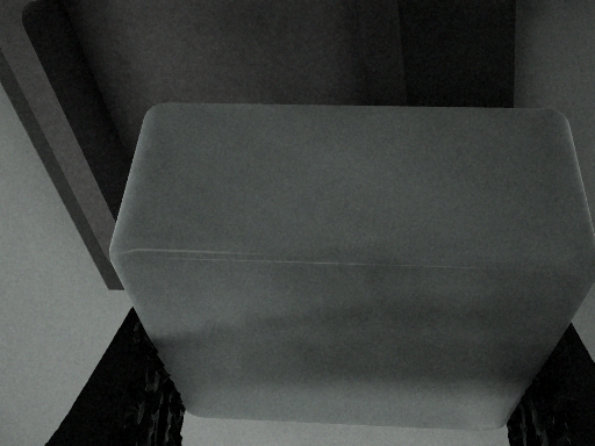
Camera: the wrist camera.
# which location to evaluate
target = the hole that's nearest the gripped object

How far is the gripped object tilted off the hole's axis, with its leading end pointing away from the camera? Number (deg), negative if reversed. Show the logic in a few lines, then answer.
Leading end at [348, 229]
20 mm back along its center line: [345, 335]
If it were straight, that would be at [331, 317]
The difference has a component of 16.2 px away from the camera
At about 4.32 px/mm, that's 16.2 / 4.32 = 3.7 mm
Its back end leans asin(3.7 / 20) = 11° that way, so its leading end points towards the camera
So: -11

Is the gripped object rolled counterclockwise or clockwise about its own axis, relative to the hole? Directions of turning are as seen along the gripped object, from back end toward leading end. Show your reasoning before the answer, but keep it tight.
Across its leading end, its midline runs from [177, 224] to [525, 234]
Matched to the hole, that would run from [185, 241] to [529, 215]
So it's rolled about 10° clockwise
So: clockwise

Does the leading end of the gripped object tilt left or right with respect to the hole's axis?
left

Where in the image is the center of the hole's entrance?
[216, 136]

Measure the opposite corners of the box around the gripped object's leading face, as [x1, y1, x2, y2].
[137, 100, 577, 316]

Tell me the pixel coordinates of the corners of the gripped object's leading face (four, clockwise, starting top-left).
[137, 100], [577, 107], [491, 316], [203, 305]

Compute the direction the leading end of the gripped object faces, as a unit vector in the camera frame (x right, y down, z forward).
[0.06, -0.82, 0.57]

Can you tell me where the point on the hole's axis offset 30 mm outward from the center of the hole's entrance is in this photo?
[166, 241]

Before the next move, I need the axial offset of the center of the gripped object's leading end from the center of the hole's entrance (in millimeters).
17.8

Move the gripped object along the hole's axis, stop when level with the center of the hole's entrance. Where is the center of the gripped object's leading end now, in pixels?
[360, 167]
